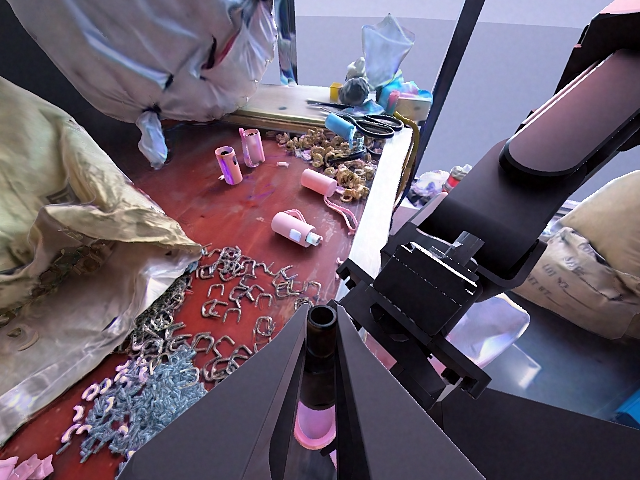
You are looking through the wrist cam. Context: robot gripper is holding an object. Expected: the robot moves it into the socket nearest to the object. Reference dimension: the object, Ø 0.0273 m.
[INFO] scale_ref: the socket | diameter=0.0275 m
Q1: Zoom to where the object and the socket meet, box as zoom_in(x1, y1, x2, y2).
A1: zoom_in(210, 250, 440, 480)
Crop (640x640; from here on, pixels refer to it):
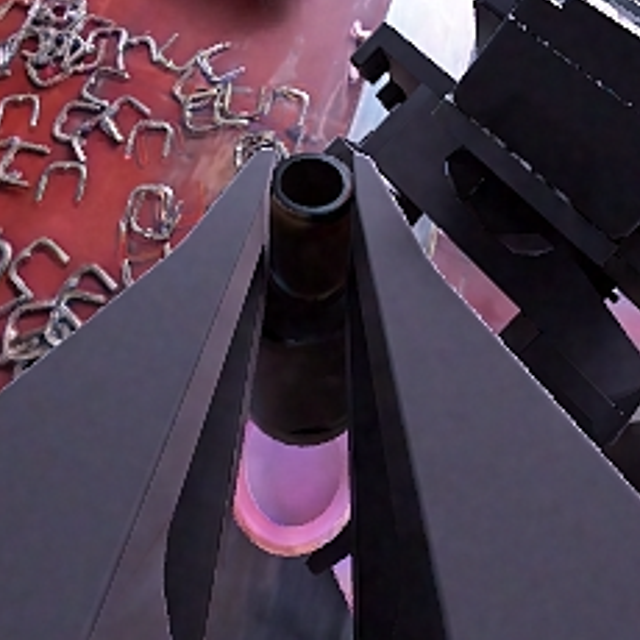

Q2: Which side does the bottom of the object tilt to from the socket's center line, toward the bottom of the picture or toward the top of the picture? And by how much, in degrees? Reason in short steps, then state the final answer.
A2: Bottom at [303, 370]
50 mm back along its center line: [311, 193]
If it were straight, that would be at [304, 321]
The difference has a component of 133.9 px toward the top of the picture
At about 7.04 px/mm, that's 133.9 / 7.04 = 19.0 mm
Its tail end leans asin(19.0 / 50) = 22° that way, so its bottom points toward the bottom of the picture
Answer: down, 22 degrees

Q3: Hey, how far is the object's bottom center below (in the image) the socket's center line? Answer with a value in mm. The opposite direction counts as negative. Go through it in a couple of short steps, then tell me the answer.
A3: Bottom at [303, 370], socket at [292, 457]
Gap along the axis ≈ 24.9 mm
Pushed straight in, it lands at [302, 385]
Its miss has a component of 72.5 px toward the top of the picture
Scale that way ≈ 5.49 px/mm
Offset = 72.5 / 5.49 = 13.2 mm
Answer: -13.2
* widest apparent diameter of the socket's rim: 162 px
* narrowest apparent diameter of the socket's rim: 126 px
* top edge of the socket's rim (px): [293, 381]
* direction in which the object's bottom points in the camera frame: [-0.03, 0.88, 0.47]
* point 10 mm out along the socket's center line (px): [292, 456]
